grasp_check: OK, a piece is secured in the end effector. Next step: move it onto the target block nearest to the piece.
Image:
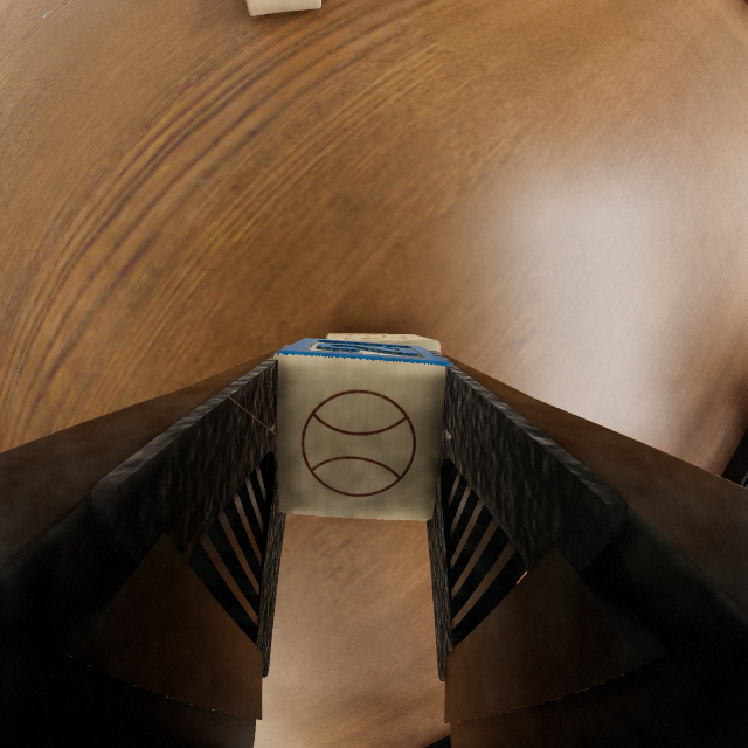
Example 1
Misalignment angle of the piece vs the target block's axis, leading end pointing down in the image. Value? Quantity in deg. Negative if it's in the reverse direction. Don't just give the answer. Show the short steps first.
Leading end at [358, 402]
30 mm back along its center line: [358, 445]
If it were straight, that would be at [373, 444]
The difference has a component of 1.4 px down in the image
At about 5.55 px/mm, that's 1.4 / 5.55 = 0.3 mm
Its back end leans asin(0.3 / 30) = 1° that way, so its leading end points up in the image
So: -1
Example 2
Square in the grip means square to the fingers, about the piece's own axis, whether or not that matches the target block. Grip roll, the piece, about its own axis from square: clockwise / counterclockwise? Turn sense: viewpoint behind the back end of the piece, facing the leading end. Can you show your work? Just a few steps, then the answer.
Across its leading end, its midline runs from [298, 397] to [419, 406]
Square in the fingers, that would run from [298, 399] to [419, 404]
So it's rolled about 2° clockwise
So: Clockwise
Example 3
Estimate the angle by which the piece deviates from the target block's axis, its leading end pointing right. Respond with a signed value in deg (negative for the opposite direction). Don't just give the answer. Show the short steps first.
Leading end at [358, 402]
30 mm back along its center line: [358, 445]
If it were straight, that would be at [373, 444]
The difference has a component of 15.0 px left
At about 5.93 px/mm, that's 15.0 / 5.93 = 2.5 mm
Its back end leans asin(2.5 / 30) = 5° that way, so its leading end points right
So: 5
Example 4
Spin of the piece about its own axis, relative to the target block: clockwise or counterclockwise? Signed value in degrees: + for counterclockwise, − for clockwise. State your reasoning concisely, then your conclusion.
Across its leading end, its midline runs from [298, 397] to [419, 406]
Matched to the target block, that would run from [298, 401] to [419, 402]
So it's rolled about 3° clockwise
So: -3
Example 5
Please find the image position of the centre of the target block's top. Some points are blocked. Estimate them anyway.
[383, 398]
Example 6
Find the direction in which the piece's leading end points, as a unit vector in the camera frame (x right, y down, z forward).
[-0.04, -0.17, 0.98]
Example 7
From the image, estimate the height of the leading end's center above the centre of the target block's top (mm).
2.8
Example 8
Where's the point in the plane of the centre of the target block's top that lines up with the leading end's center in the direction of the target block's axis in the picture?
[357, 399]
